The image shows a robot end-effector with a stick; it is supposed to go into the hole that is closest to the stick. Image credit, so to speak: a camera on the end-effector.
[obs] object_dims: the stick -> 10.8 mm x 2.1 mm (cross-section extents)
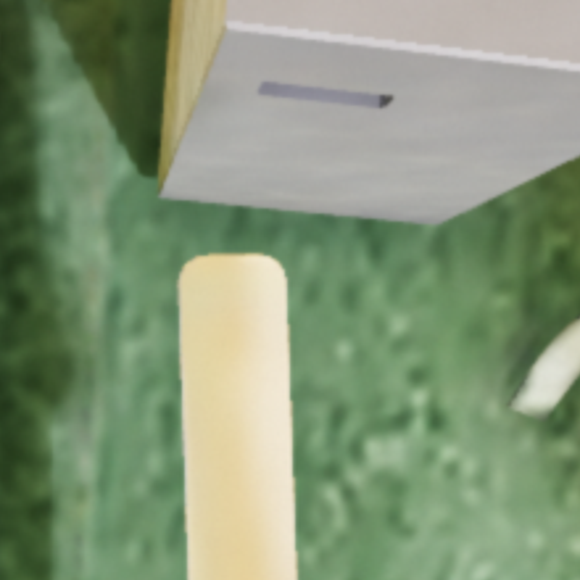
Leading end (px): [231, 255]
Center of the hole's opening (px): [324, 95]
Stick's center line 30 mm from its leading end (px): [241, 553]
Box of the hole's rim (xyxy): [255, 81, 396, 108]
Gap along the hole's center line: 16.1 mm
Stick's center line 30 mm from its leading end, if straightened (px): [209, 552]
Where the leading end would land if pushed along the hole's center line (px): [242, 96]
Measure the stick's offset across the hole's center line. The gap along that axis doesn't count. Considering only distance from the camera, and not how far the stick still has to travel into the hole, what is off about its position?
It is too far from the camera
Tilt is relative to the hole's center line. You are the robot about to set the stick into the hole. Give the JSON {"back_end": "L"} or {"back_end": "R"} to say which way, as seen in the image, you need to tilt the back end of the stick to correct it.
{"back_end": "L"}
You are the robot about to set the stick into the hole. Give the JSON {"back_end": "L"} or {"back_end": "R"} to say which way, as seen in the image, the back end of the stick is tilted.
{"back_end": "R"}
